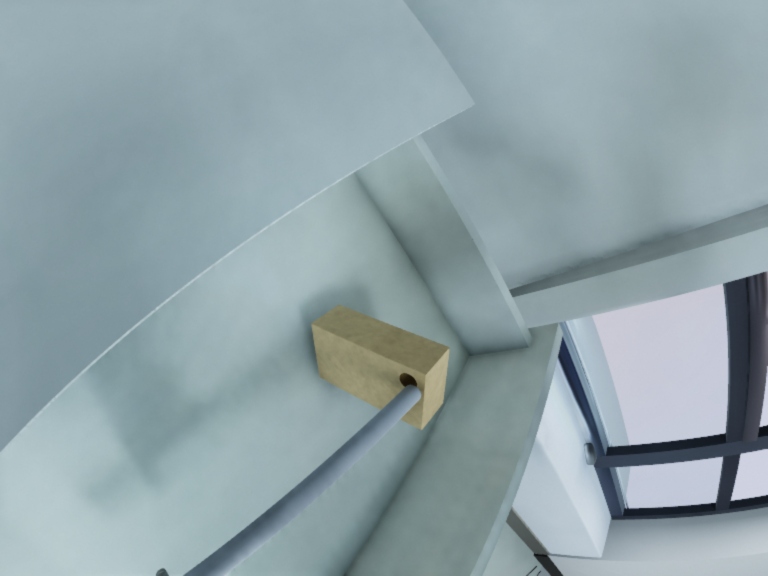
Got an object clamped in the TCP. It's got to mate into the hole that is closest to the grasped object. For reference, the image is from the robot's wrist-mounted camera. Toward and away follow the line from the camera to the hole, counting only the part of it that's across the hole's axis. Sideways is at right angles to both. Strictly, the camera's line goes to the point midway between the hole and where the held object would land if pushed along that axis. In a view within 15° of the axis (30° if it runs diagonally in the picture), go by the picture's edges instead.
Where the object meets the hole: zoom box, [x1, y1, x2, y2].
[360, 340, 460, 440]
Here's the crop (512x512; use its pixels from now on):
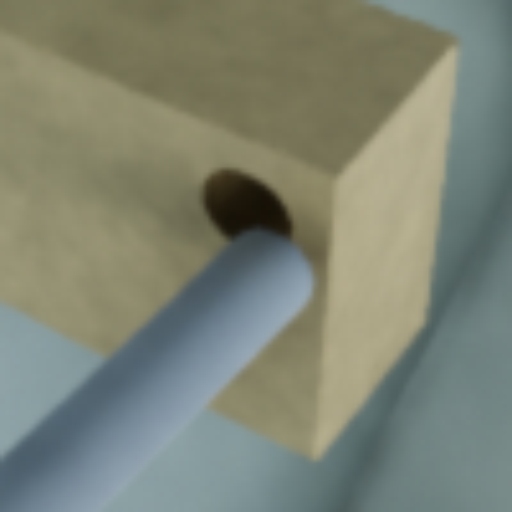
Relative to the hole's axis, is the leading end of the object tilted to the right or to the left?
right
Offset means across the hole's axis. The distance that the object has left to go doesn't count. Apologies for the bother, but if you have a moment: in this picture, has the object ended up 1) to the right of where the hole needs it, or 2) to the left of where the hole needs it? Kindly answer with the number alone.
1
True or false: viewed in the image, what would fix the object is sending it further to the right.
False
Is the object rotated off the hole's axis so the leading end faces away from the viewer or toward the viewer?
toward
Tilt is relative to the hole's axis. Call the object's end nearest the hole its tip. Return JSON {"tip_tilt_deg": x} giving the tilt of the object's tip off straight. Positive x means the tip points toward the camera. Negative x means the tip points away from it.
{"tip_tilt_deg": 4}
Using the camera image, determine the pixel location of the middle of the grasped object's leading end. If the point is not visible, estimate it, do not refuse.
(281, 259)
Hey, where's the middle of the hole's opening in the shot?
(246, 212)
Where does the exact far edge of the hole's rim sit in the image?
(225, 237)
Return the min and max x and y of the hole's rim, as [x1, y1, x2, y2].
[202, 169, 292, 255]
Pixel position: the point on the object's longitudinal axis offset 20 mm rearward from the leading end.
(173, 366)
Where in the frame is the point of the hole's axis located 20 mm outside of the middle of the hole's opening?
(148, 317)
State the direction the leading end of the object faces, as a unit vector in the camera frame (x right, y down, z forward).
[0.63, -0.42, 0.65]
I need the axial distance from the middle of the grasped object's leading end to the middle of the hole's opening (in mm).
1.7
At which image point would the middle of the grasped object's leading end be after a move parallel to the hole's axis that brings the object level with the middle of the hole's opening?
(288, 251)
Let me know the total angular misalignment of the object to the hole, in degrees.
5
